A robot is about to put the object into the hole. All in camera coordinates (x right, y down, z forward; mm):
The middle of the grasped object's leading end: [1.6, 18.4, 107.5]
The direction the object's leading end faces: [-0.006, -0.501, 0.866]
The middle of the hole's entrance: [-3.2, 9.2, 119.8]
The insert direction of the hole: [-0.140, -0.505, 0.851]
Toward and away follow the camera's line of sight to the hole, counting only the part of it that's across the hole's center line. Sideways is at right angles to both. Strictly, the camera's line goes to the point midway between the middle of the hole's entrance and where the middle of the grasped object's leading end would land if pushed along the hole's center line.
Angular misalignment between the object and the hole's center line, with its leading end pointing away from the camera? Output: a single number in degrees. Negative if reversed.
2
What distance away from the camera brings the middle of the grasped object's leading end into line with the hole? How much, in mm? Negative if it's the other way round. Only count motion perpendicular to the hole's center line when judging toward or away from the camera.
-2
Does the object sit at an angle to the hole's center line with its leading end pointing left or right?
Right
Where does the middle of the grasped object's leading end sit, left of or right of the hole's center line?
Right
